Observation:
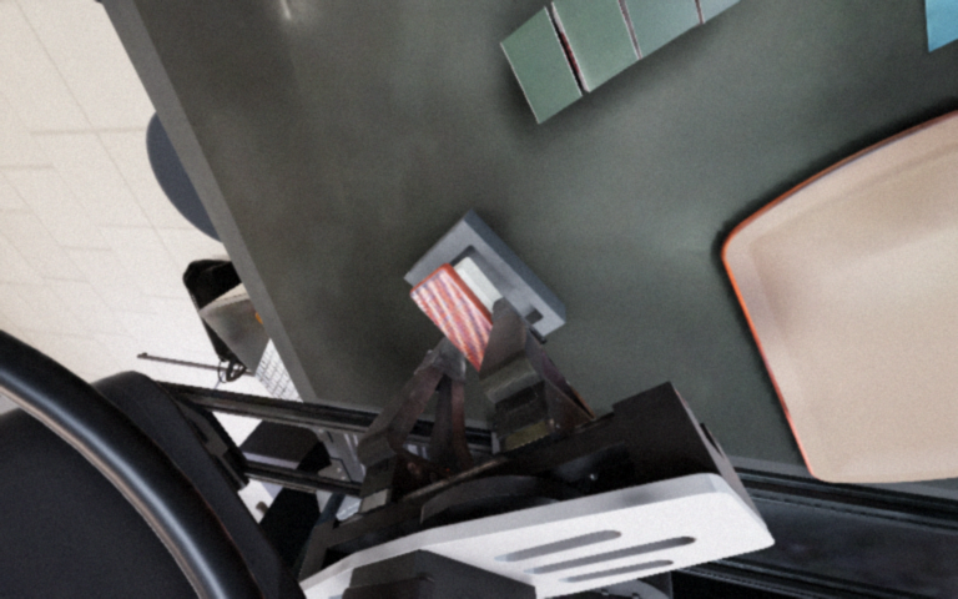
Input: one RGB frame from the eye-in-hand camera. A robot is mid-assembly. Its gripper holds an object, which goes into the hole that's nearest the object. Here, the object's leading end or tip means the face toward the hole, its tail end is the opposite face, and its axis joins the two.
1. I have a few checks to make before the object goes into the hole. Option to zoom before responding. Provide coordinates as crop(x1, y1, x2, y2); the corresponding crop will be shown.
crop(350, 190, 620, 460)
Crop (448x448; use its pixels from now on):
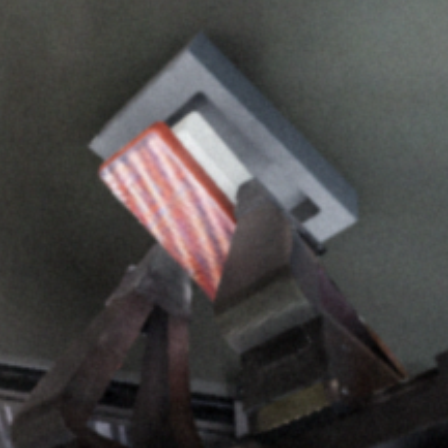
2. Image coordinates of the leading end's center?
(223, 208)
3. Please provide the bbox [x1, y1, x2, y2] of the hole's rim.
[140, 89, 322, 251]
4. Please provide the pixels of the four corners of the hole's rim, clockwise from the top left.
(140, 142), (199, 89), (322, 211), (258, 251)
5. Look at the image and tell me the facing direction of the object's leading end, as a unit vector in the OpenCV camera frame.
[0.17, -0.42, 0.89]
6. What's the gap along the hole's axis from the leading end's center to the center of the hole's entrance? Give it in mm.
33 mm
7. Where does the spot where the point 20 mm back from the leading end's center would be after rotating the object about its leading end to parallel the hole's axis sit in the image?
(212, 243)
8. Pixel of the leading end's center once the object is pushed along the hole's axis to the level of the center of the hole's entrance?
(238, 162)
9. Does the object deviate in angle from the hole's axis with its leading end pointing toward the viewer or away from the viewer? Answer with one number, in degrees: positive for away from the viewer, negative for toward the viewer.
8
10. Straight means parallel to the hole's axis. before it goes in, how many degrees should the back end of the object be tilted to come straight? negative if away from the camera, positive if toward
-8°
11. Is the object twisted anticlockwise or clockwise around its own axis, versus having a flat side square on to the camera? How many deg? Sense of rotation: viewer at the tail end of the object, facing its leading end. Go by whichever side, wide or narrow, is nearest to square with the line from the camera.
34 degrees clockwise
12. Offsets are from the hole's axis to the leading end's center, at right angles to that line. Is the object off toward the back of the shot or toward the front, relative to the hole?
Toward the front
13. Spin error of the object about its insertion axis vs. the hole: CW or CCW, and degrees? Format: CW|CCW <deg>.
CW 4
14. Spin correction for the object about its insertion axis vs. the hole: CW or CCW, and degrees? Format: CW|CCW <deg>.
CCW 4
